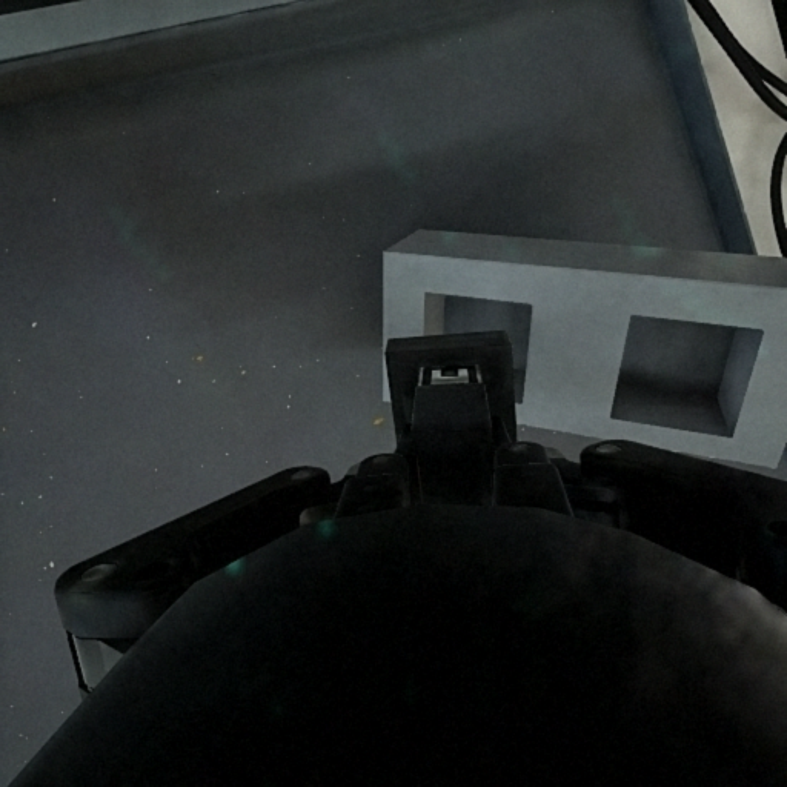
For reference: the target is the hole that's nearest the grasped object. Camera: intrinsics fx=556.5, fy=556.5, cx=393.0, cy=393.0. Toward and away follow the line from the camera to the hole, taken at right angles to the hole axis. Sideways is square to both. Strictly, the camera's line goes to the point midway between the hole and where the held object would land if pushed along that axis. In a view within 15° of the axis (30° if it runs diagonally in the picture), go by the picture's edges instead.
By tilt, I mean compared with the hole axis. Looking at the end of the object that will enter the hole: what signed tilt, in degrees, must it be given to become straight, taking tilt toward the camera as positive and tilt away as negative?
7°
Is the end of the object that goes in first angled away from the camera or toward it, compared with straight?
away
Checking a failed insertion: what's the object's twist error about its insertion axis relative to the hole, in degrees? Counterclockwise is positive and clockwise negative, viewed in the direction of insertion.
8°
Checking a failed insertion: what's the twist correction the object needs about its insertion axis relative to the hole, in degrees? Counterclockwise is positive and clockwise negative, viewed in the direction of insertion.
-8°
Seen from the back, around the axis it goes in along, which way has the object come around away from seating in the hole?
Counterclockwise
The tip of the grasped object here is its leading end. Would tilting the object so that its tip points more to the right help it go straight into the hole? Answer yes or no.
yes
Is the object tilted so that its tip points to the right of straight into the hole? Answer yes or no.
no
